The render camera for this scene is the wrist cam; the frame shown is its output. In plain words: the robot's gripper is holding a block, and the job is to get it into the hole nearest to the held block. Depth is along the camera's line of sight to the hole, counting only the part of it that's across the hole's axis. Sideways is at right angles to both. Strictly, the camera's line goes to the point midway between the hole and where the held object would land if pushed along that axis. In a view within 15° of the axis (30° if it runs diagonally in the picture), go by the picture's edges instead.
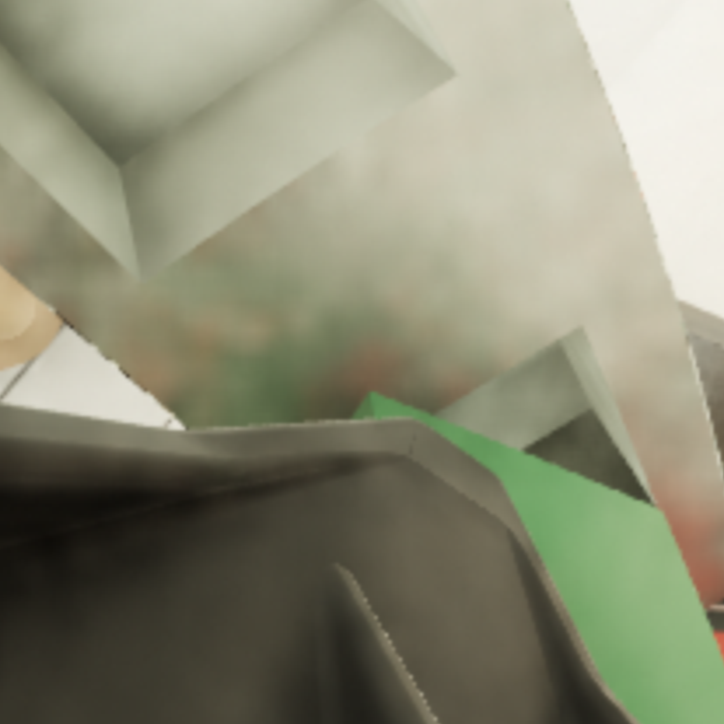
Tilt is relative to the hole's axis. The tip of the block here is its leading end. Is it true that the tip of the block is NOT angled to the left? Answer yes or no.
yes

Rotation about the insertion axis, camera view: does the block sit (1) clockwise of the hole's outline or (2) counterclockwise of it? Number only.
2

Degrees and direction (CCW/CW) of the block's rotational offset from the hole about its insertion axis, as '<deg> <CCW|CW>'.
32 CCW

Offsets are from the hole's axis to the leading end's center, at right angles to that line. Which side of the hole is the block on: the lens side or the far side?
the lens side

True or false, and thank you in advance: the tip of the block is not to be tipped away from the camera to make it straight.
True

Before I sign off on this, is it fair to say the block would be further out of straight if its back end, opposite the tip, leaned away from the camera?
No

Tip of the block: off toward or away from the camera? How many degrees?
Away, 10°

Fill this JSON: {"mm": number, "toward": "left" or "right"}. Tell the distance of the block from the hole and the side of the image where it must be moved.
{"mm": 8.4, "toward": "right"}

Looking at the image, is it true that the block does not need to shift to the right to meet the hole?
No

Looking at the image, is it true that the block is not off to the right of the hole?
Yes
